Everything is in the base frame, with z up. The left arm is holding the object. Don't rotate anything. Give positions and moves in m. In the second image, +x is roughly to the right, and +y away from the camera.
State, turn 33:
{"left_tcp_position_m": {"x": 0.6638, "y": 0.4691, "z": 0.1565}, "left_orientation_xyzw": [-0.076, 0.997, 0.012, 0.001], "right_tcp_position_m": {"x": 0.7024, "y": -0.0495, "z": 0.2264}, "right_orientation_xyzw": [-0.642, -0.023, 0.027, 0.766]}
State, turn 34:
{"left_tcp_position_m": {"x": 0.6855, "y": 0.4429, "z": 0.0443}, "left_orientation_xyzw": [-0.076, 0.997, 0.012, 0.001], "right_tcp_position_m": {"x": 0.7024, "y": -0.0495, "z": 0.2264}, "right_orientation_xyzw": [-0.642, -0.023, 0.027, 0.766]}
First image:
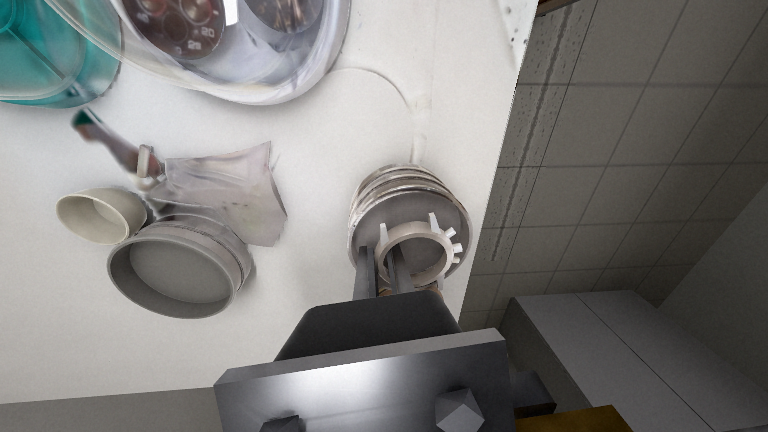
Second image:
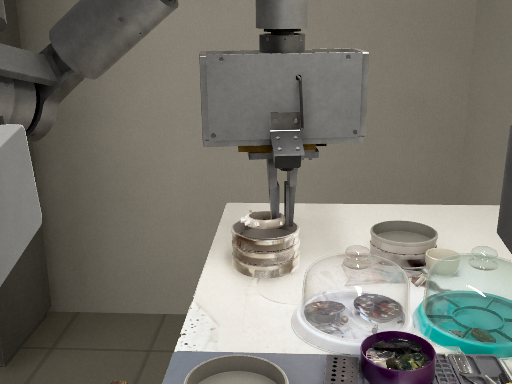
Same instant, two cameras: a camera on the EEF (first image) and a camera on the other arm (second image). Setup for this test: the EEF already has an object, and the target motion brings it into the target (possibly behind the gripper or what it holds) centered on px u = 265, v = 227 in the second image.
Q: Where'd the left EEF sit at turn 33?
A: {"x": 0.6638, "y": 0.4691, "z": 0.1565}
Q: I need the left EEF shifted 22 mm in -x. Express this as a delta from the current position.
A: {"x": -0.0220, "y": 0.0000, "z": 0.0000}
